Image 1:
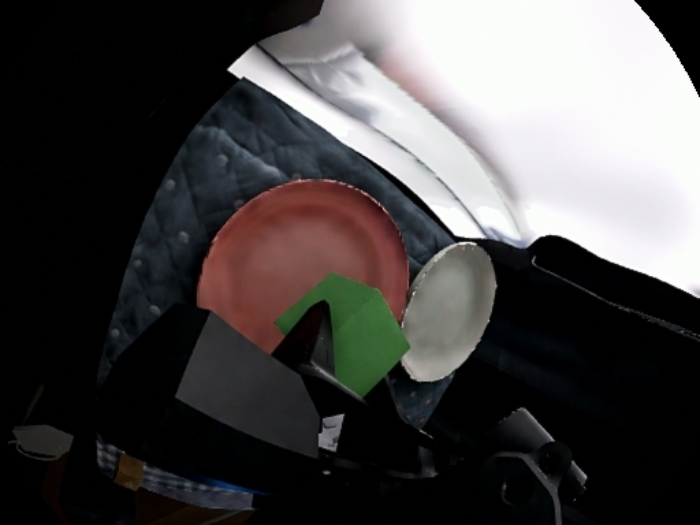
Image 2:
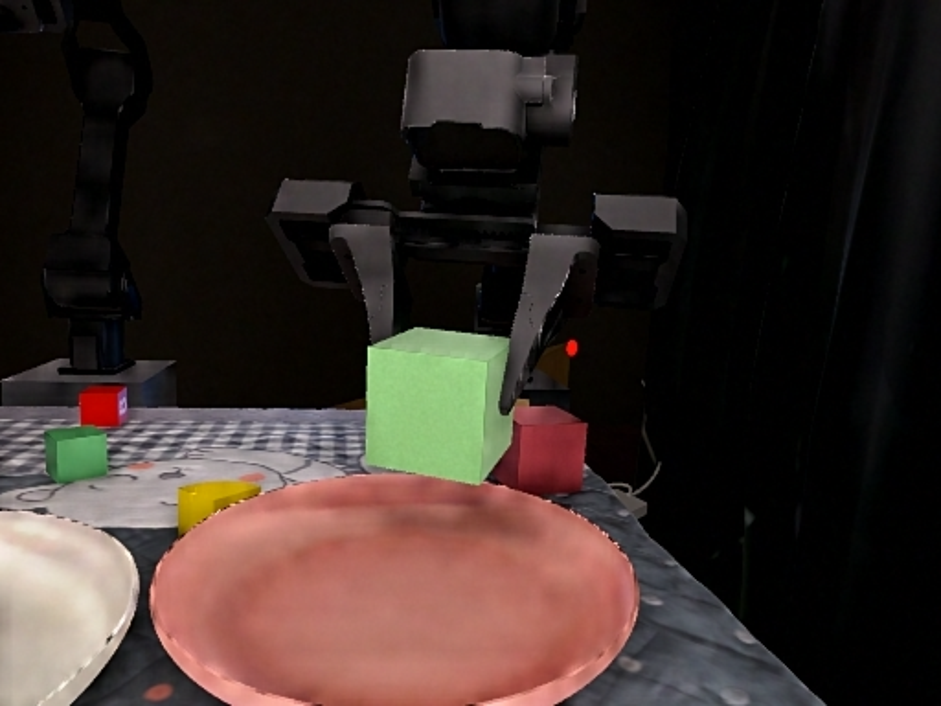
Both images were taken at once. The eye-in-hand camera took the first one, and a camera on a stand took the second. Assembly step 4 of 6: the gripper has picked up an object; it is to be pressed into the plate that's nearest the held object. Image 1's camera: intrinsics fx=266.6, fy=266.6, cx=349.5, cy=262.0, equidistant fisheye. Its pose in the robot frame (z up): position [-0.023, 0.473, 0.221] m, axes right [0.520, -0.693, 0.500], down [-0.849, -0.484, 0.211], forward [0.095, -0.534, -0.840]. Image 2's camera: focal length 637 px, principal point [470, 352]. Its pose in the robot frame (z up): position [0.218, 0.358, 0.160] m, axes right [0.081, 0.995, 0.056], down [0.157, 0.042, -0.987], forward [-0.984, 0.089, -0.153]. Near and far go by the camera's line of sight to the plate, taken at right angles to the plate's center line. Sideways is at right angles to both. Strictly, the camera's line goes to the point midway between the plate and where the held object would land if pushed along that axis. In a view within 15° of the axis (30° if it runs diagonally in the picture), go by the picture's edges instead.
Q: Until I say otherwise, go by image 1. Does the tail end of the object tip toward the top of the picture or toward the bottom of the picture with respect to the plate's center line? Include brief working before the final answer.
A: Leading end at [322, 322]
30 mm back along its center line: [346, 339]
If it were straight, that would be at [344, 342]
The difference has a component of 3.5 px toward the top of the picture
At about 1.71 px/mm, that's 3.5 / 1.71 = 2.0 mm
Its tail end leans asin(2.0 / 30) = 4° that way, so its leading end points toward the bottom of the picture
=> up

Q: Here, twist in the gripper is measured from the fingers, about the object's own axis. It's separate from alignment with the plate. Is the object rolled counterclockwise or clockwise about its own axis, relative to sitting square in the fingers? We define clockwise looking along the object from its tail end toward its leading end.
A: clockwise

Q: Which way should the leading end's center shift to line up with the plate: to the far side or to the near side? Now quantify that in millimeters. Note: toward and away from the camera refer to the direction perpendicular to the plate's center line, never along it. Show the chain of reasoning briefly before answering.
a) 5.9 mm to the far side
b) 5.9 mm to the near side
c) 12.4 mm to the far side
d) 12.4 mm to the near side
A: Image 1: leading end at [322, 322], plate at [319, 301]
Image 2: leading end at [442, 453], plate at [404, 551]
Let g be the gap along the axis, d the offset away from image 1's camera, and s the offset downward in image 1
s ≈ 10.3 mm
In image 1 it looks 10.8 mm out along the axis: 0.52 g + 0.85 d - 0.04 s = 10.8
In image 2 it looks 40.9 mm out along the axis: 0.9 g + 0.09 d + 0.43 s = 40.9
Solving: g = 41.8 mm, d = -12.4 mm
=> c
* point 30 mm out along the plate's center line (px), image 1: [336, 314]
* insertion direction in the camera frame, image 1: [-0.50, -0.21, 0.84]
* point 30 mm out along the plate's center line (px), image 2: [407, 485]
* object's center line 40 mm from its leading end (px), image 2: [446, 364]
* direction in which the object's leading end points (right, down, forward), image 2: [-0.05, 0.97, 0.22]
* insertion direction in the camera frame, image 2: [-0.06, 0.99, 0.15]
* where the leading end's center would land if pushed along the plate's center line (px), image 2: [437, 544]
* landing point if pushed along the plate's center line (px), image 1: [301, 301]

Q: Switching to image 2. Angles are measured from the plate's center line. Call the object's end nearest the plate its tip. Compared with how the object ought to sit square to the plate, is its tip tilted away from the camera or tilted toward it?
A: Away from the camera

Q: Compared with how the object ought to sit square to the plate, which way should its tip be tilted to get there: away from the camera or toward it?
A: Toward it
